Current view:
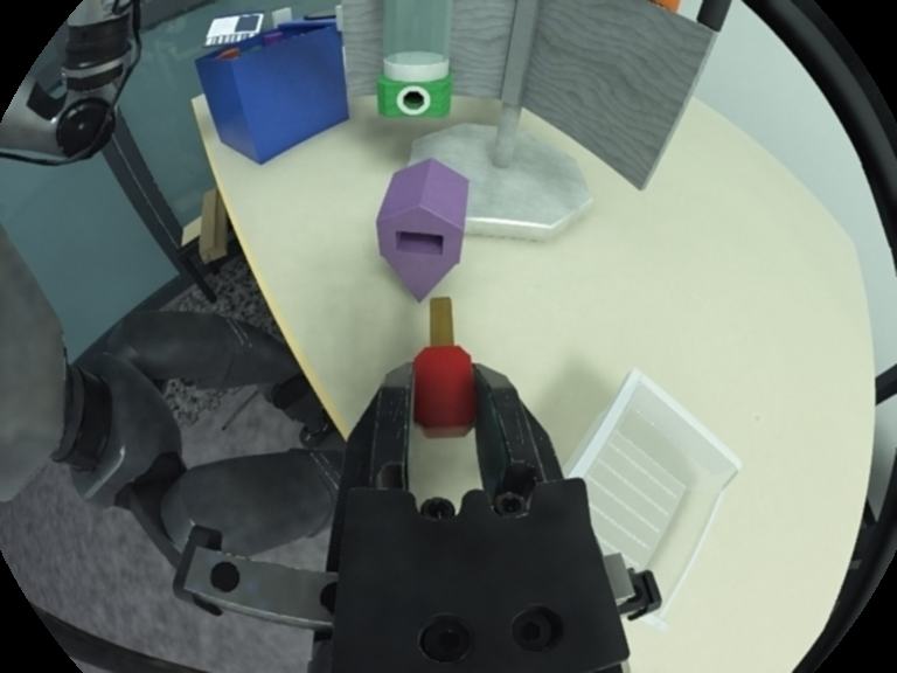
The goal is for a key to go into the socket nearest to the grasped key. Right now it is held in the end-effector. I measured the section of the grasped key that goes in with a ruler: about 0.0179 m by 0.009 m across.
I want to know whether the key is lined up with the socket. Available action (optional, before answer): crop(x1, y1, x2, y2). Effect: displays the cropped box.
crop(280, 130, 620, 470)
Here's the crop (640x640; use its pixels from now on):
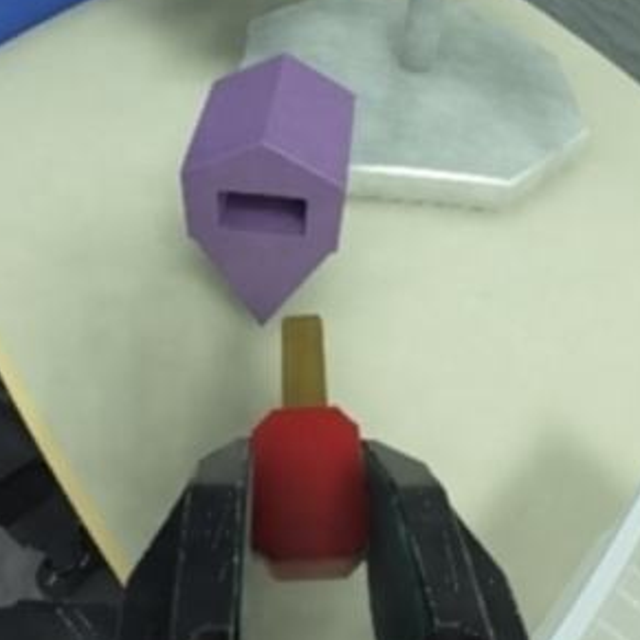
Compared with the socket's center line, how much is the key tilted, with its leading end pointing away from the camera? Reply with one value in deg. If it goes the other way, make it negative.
+11
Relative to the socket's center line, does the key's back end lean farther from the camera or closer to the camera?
closer
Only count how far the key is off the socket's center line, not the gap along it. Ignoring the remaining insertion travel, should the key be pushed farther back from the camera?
Yes.
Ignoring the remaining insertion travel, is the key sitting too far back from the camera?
No.
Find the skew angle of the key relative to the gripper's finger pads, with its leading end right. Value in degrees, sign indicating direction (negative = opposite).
0
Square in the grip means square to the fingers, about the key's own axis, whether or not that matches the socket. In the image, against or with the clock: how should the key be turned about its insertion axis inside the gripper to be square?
with the clock
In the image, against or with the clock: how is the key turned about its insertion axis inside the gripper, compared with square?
against the clock
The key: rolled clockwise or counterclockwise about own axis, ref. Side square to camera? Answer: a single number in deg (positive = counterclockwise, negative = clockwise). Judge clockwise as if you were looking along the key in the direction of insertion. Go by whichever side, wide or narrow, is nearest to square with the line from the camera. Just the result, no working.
+1
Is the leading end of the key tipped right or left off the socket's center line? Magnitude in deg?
left, 6°
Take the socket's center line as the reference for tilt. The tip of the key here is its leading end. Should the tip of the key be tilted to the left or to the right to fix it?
The tip should be tilted to the right.
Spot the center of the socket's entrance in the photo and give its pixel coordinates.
[261, 213]
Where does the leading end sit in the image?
[301, 317]
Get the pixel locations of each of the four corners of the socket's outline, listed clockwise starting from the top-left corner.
[216, 190], [307, 199], [304, 237], [219, 228]
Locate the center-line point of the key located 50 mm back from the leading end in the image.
[309, 517]
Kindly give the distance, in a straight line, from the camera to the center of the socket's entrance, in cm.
16.9 cm
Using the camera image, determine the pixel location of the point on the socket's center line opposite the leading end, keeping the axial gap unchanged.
[240, 317]
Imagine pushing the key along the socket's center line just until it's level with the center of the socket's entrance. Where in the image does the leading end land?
[316, 212]
